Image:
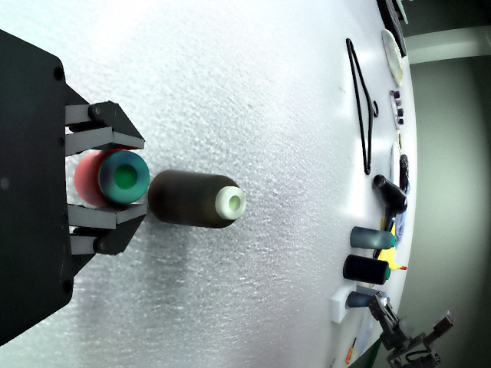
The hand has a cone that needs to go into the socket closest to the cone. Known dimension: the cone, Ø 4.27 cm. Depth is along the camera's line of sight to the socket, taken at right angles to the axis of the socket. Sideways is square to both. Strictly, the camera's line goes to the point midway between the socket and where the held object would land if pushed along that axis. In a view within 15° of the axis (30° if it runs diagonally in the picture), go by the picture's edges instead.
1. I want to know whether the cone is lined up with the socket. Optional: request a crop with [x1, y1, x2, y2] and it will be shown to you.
[310, 250, 410, 350]
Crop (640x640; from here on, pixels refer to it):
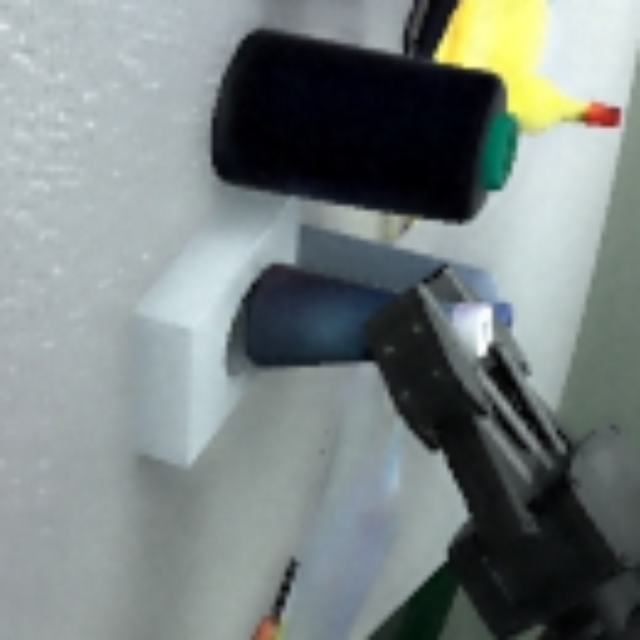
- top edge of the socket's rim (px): [266, 274]
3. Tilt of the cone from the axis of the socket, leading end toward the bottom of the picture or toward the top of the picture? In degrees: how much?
8 degrees down
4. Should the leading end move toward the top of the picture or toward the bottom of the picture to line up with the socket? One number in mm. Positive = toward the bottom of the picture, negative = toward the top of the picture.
+5.9
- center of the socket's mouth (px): [249, 326]
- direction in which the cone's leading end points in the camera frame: [-0.67, 0.15, 0.72]
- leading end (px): [264, 315]
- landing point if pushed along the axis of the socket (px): [247, 310]
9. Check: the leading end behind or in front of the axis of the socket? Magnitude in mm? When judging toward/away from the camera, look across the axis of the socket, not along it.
Hard to tell from this view: probably between 11.0 mm in front and 15.0 mm behind. A closer look or another angle would help.
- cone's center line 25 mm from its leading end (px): [323, 320]
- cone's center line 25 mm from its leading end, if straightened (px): [322, 329]
